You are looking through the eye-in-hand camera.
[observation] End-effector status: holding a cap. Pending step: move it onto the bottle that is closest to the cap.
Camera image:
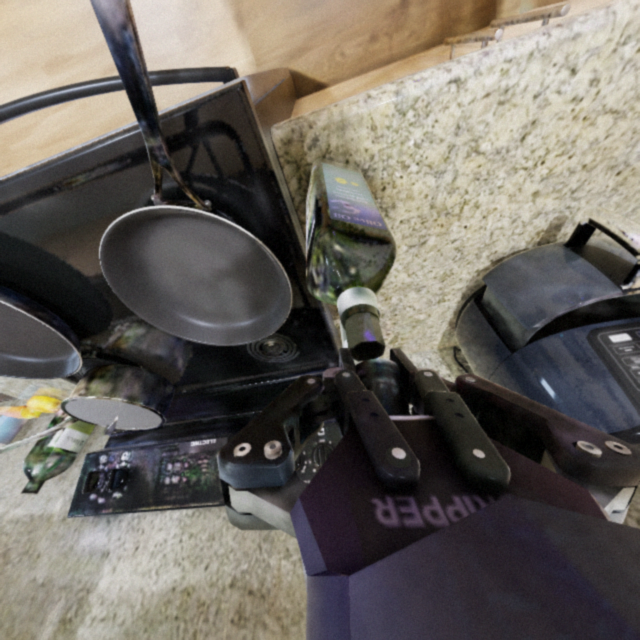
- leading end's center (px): (374, 371)
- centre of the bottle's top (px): (366, 351)
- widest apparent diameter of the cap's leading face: 48 px
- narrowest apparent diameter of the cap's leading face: 24 px
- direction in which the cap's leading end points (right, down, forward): [0.00, -0.74, 0.67]
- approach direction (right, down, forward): [-0.04, -0.74, 0.67]
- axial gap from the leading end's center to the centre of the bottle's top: 14.0 mm
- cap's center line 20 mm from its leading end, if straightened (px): (381, 401)
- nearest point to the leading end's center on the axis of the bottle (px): (370, 369)

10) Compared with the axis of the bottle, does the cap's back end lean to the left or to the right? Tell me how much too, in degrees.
left, 2°

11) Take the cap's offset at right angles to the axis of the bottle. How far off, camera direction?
2.9 mm too far from the camera.

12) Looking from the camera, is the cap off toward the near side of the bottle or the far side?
Far side
